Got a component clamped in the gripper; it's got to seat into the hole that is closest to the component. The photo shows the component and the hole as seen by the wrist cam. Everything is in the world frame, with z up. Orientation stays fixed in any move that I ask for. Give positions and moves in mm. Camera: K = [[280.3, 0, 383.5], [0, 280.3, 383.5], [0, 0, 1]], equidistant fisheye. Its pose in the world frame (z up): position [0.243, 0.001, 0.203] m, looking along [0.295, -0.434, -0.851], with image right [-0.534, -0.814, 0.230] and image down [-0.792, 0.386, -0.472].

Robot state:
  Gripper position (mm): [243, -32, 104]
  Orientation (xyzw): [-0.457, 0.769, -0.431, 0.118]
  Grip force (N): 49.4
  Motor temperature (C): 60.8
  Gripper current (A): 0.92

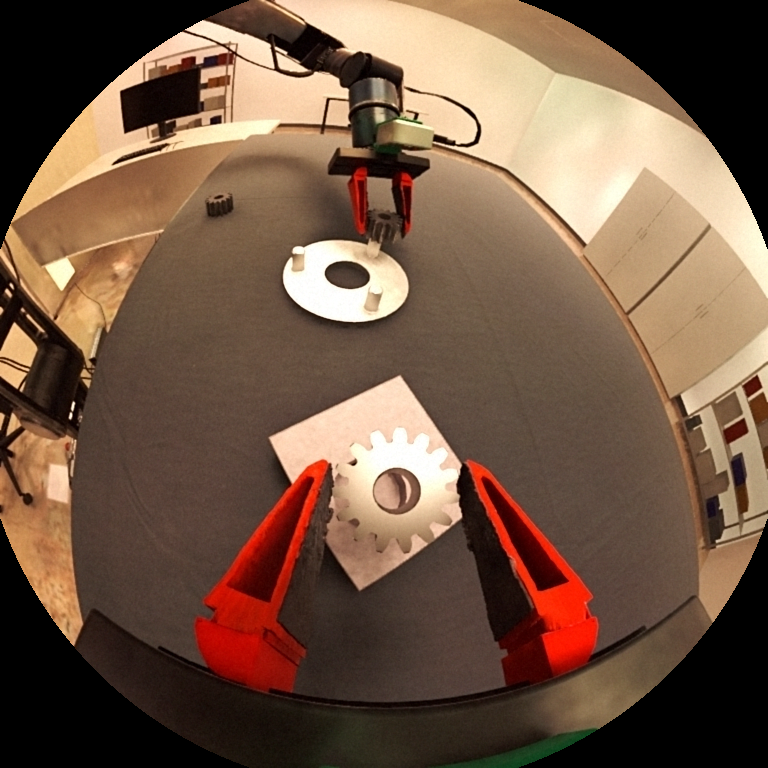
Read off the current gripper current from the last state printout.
0.92 A

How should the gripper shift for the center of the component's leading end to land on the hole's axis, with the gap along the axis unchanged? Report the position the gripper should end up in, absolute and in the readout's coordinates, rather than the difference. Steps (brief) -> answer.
Now at [243, -32, 104]
Move by [4, -4, 0]
x: 243 + 4 = 247
y: -32 - 4 = -36
z: 104 + 0 = 104
Answer: [247, -36, 104]

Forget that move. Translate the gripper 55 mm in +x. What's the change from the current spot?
[55, 0, 0]
